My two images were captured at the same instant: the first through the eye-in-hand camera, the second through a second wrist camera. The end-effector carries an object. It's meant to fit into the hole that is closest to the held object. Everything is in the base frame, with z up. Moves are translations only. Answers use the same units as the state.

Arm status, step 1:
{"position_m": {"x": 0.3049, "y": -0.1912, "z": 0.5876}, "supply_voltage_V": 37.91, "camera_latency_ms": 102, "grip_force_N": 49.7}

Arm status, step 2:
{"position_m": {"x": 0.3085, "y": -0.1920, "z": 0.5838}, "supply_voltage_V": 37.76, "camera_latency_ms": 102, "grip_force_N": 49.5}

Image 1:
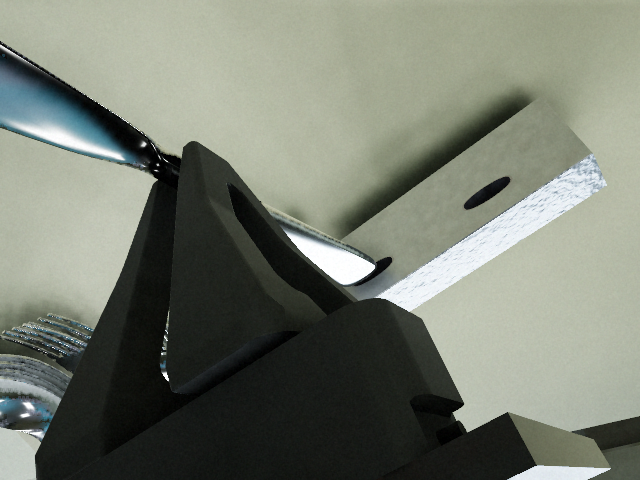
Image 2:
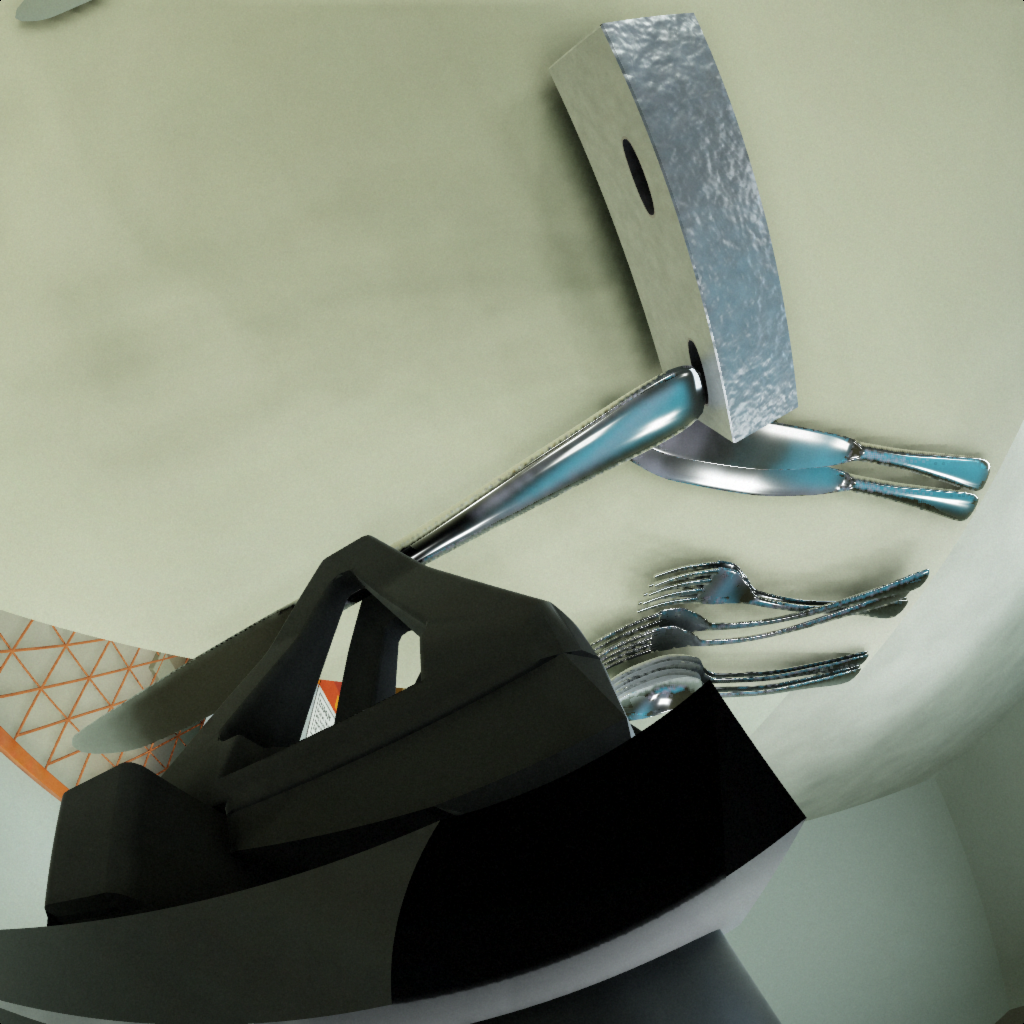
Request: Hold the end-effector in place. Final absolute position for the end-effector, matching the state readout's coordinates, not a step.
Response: {"x": 0.3085, "y": -0.1920, "z": 0.5838}
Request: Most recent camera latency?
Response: 102 ms
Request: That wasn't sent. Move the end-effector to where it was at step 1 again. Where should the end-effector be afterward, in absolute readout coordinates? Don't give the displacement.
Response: {"x": 0.3049, "y": -0.1912, "z": 0.5876}
